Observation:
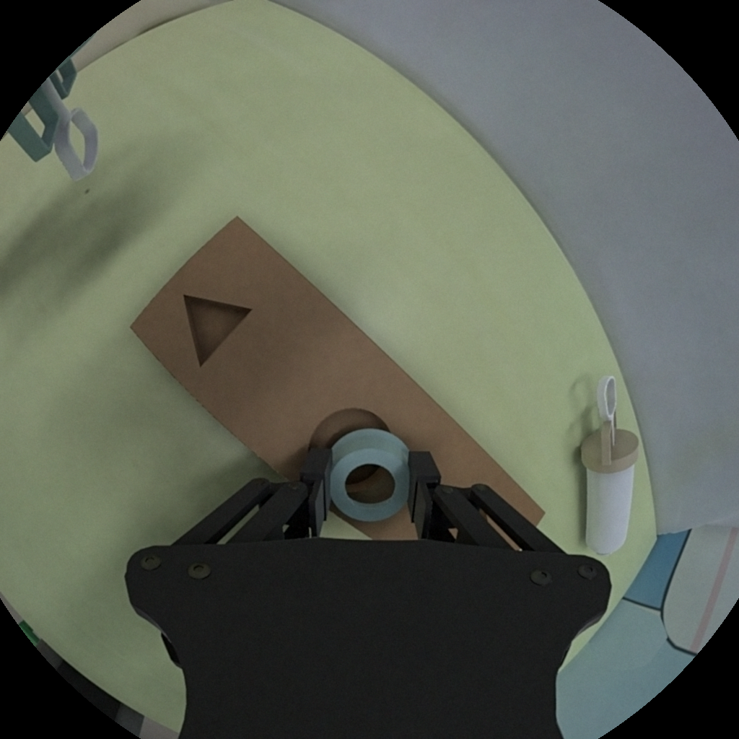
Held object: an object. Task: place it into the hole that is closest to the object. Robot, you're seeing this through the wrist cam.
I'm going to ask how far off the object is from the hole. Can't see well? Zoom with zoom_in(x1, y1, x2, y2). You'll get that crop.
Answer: zoom_in(280, 360, 470, 550)
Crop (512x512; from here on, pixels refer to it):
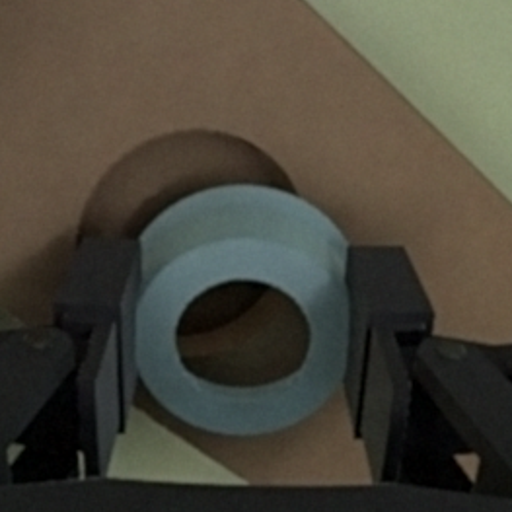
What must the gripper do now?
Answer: Tilt the object's back end 15° right and 4° toward the top of the picture, pivoting on its leading end. Move the object 6 mm left and 7 mm toward the top of the picture. Then push it straight in.
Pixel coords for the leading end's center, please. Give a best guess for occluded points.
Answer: (242, 299)
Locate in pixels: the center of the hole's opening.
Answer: (195, 246)
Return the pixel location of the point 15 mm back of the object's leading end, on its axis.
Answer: (242, 340)
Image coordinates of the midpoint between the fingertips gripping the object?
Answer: (243, 306)
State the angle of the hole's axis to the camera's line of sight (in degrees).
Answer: 18°
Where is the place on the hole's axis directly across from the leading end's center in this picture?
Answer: (204, 256)
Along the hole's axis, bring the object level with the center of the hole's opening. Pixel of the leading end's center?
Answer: (231, 287)
